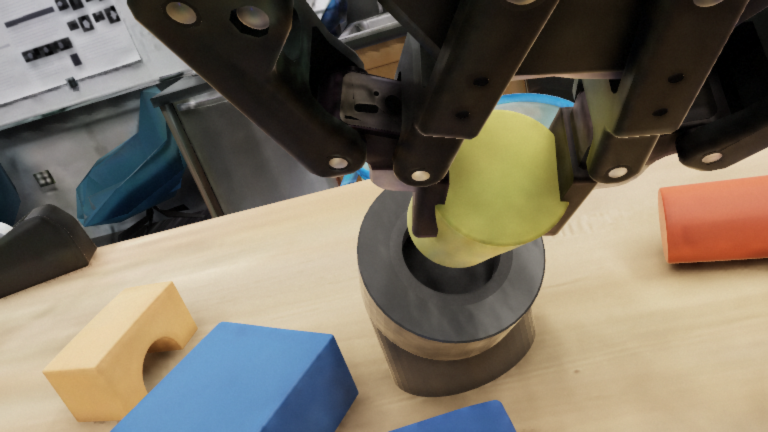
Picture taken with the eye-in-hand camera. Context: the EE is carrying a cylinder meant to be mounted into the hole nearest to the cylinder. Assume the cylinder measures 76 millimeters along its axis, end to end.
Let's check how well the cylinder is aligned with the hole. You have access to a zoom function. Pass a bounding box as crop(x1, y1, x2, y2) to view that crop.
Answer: crop(260, 2, 690, 432)
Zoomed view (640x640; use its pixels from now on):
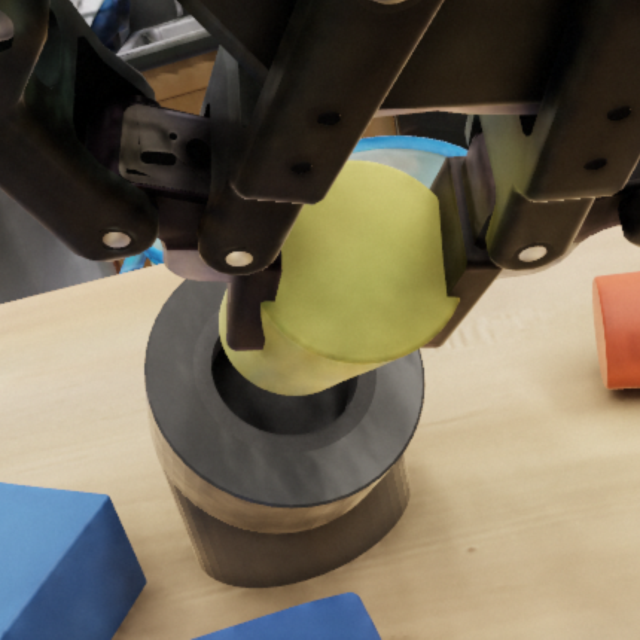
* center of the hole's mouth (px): (284, 366)
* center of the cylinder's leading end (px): (291, 325)
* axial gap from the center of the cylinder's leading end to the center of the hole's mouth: 10 mm
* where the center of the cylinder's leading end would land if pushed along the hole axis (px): (286, 341)
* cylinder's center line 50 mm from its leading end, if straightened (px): (321, 227)
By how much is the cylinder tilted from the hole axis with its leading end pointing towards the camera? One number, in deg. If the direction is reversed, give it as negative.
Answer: -14
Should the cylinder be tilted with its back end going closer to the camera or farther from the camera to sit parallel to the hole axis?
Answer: farther
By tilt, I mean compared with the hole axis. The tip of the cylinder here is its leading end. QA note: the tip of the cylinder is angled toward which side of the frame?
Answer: Left
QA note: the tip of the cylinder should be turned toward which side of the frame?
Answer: Right
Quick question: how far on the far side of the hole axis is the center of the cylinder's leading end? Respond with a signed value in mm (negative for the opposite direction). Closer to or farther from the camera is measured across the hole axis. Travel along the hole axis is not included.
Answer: 8
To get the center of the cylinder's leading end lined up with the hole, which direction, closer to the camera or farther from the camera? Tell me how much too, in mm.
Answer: closer, 8 mm
